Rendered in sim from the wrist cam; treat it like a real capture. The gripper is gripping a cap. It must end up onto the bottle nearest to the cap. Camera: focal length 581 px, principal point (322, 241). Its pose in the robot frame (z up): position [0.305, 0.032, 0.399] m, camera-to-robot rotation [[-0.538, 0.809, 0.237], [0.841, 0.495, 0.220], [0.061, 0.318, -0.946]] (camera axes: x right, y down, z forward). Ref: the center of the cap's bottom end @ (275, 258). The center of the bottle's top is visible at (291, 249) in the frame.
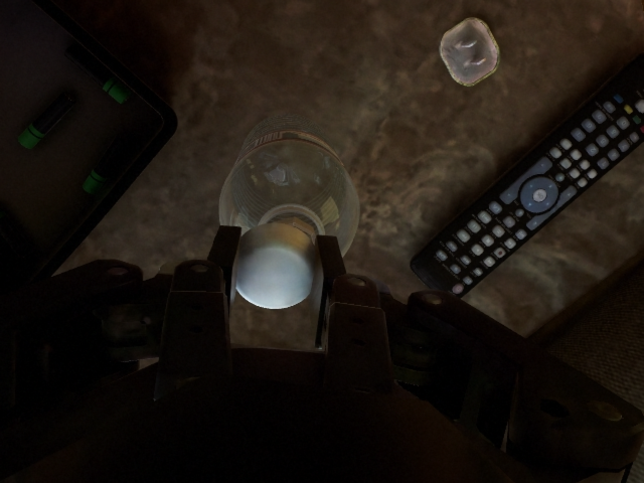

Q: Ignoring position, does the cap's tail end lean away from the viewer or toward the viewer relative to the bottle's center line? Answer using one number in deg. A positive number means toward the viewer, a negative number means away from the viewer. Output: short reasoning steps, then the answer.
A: Leading end at (275, 258)
10 mm back along its center line: (274, 276)
If it were straight, that would be at (275, 269)
The difference has a component of 7.5 px away from the viewer
At about 3.04 px/mm, that's 7.5 / 3.04 = 2.5 mm
Its tail end leans asin(2.5 / 10) = 14° that way, so its leading end points toward the viewer
=> -14
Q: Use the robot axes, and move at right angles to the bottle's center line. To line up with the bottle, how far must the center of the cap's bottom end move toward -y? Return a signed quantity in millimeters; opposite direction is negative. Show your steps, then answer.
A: Move to the right ≈ 5.4 mm, along [-0.52, 0.85, 0.00]
Move away from the viewer ≈ 8.0 mm, along [0.85, 0.52, 0.00]
y: 5.4 × 0.85 + 8.0 × 0.52 = 8.8 mm
=> -8.8
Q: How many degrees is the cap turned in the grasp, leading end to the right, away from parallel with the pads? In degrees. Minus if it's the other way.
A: 0
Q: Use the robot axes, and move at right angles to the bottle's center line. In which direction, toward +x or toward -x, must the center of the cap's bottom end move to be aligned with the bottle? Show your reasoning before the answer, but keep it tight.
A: Move to the right ≈ 5.4 mm, along [-0.52, 0.85, 0.00]
Move away from the viewer ≈ 8.0 mm, along [0.85, 0.52, 0.00]
x: 5.4 × -0.52 + 8.0 × 0.85 = 4.0 mm
=> +x
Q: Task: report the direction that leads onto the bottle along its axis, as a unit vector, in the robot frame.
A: [0.00, 0.00, -1.00]
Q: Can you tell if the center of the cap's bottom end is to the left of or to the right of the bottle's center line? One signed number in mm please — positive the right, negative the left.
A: -5.4
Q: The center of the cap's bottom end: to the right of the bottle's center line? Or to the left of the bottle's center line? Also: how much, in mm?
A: left, 5.4 mm
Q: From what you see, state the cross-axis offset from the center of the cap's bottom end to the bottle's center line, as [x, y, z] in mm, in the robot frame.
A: [4.1, 8.8, 0.0]
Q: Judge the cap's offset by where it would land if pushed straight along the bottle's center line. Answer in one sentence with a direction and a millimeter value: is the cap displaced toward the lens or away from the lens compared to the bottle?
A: It is displaced 8.0 mm toward the lens.
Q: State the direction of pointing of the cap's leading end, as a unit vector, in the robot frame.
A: [-0.22, -0.11, -0.97]
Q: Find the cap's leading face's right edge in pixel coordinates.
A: (317, 258)
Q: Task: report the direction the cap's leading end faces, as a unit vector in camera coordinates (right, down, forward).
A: [-0.03, -0.54, 0.84]
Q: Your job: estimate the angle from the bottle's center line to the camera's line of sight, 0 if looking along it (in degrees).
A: 19 degrees
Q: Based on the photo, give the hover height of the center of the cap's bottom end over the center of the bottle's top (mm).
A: 31.0 mm
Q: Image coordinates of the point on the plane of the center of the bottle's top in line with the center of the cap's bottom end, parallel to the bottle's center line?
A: (276, 229)
